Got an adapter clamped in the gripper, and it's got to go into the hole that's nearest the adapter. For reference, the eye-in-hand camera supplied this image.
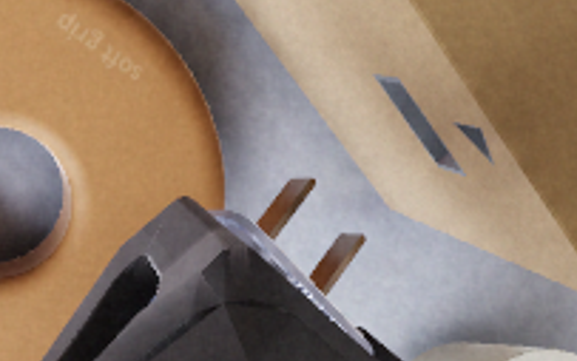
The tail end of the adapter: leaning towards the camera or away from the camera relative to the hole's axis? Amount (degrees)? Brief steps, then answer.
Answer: If it were straight, the adapter would be seen about 81° from end-on
It's seen about 67° from end-on
Its tail end leans 81 - 67 = 14° towards the camera, so its leading end points away from the camera
So: Towards, 14°
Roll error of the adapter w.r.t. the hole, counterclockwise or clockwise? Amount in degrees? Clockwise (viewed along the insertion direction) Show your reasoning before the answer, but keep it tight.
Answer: Across its leading end, its midline runs from (301, 176) to (356, 238)
Matched to the hole, that would run from (299, 176) to (358, 238)
So it's rolled about 4° clockwise
So: Clockwise, 4°
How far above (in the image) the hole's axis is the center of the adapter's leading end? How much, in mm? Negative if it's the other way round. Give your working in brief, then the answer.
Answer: Leading end at (329, 208), hole at (419, 125)
Gap along the axis ≈ 19.7 mm
Pushed straight in, it lands at (422, 127)
Its miss has a component of 3.2 px down in the image
Scale that way ≈ 6.3 px/mm
Offset = 3.2 / 6.3 = 0.5 mm
So: -0.5
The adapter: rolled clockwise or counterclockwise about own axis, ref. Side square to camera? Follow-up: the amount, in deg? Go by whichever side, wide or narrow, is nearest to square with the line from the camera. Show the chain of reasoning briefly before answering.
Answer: Across its leading end, its midline runs from (301, 176) to (356, 238)
Square to the camera, that would run from (292, 180) to (366, 235)
So it's rolled about 28° clockwise
So: Clockwise, 28°
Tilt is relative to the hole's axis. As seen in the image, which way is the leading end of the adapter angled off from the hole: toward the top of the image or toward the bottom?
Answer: top
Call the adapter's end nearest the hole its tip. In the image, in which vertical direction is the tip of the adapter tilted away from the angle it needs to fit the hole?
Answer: Up
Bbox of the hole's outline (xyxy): [377, 79, 461, 171]
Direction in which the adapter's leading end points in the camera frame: [0.56, -0.77, 0.32]
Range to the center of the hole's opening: 18.0 cm
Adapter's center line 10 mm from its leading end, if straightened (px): (282, 249)
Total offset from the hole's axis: 0.6 mm
